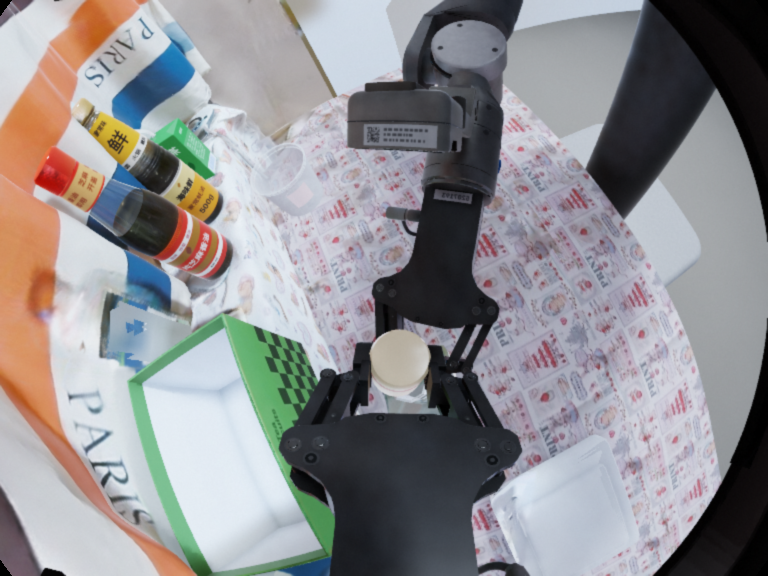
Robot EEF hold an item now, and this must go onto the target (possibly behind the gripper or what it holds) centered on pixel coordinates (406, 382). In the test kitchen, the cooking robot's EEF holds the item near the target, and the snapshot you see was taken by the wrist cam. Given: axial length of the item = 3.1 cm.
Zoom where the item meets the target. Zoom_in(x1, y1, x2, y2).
zoom_in(370, 310, 470, 410)
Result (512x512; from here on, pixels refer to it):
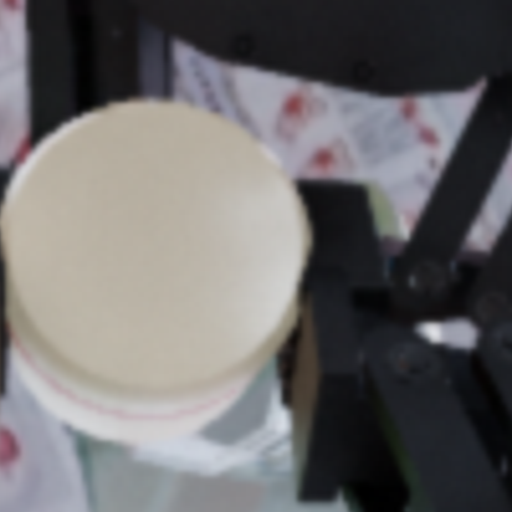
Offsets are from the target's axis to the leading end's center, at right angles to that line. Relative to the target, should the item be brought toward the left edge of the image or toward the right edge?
It should be brought toward the right edge.
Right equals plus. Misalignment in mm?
-4.9 mm
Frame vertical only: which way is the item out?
Toward the top
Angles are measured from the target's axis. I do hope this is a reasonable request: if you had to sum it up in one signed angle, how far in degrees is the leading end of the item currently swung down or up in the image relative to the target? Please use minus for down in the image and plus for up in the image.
-10.9°
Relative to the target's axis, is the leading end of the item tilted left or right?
left
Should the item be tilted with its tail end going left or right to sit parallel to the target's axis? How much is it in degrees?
left, 15.4 deg
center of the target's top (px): [189, 371]
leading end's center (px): [137, 312]
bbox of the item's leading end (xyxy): [4, 186, 268, 443]
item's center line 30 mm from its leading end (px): [155, 245]
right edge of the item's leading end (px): [269, 317]
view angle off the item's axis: 12.8 deg
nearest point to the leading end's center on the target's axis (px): [180, 372]
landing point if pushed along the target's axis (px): [147, 313]
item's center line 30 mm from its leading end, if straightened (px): [70, 305]
